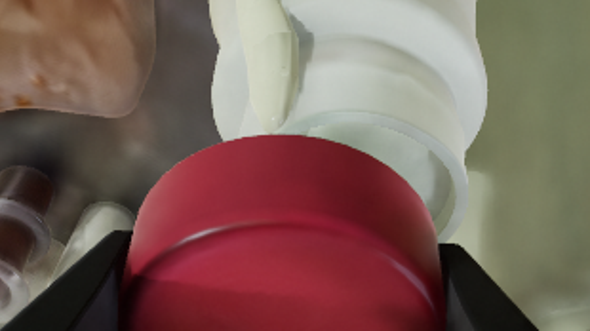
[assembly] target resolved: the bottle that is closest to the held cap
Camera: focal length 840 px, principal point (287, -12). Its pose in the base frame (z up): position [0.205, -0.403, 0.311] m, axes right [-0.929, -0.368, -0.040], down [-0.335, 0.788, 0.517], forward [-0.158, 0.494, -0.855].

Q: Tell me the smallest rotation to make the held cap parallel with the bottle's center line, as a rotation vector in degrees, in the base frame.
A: [-2, -1, 0]

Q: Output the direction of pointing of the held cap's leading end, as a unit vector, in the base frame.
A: [-0.01, 0.03, -1.00]

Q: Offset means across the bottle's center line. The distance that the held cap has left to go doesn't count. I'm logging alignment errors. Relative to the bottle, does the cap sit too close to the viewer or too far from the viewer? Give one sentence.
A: It sits too close to the viewer.

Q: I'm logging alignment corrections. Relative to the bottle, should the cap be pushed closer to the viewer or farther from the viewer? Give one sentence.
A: It should be pushed farther from the viewer.

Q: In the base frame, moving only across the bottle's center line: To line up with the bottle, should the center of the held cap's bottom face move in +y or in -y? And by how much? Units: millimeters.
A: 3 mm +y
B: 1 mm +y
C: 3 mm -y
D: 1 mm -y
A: B

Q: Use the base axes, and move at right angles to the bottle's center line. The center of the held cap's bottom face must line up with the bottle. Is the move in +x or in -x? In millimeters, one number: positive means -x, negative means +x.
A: 10

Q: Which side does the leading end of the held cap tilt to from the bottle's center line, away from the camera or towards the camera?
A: Away

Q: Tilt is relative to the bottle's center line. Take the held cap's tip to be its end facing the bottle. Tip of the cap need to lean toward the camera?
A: Yes

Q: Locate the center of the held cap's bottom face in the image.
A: (284, 252)

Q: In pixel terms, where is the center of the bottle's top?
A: (347, 201)

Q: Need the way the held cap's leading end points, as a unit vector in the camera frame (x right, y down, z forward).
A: [0.04, -0.49, 0.87]

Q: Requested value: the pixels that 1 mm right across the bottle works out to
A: 7.0

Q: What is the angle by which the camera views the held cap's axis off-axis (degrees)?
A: 47 deg

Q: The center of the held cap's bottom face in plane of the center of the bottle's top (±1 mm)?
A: No

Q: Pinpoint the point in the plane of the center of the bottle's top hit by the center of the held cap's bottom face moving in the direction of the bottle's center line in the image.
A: (289, 175)

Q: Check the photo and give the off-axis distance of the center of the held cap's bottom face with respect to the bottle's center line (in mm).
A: 10 mm
